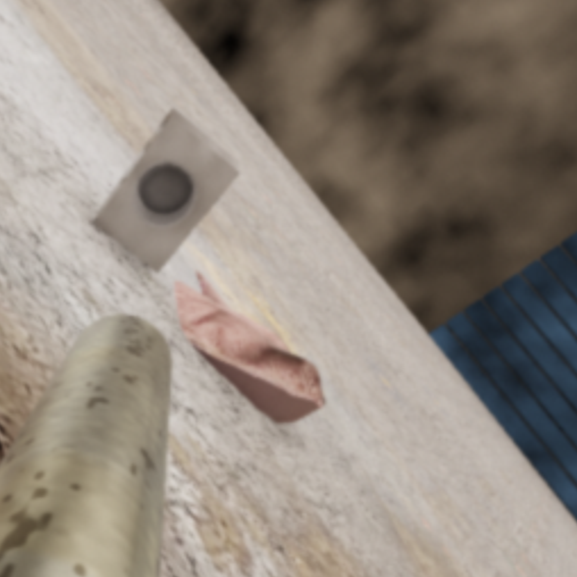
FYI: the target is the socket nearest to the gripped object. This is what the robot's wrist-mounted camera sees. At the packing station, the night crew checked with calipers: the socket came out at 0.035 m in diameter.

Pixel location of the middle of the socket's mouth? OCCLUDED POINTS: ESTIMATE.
(164, 194)
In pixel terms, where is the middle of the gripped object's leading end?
(119, 365)
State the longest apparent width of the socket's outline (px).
62
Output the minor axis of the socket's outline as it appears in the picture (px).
57
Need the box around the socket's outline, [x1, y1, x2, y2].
[134, 164, 193, 224]
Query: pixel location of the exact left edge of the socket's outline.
(135, 193)
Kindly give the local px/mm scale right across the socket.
1.7
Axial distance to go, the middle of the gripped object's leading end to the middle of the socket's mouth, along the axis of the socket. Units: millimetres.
Hard to tell when looking along the axis: roughly 232 to 286 mm. A look from the side would help.
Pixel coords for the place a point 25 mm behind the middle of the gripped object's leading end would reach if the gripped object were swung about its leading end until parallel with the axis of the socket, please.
(112, 396)
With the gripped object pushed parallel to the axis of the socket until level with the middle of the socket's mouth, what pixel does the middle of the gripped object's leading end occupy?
(155, 202)
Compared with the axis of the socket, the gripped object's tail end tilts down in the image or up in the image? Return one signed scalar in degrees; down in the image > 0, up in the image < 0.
-9
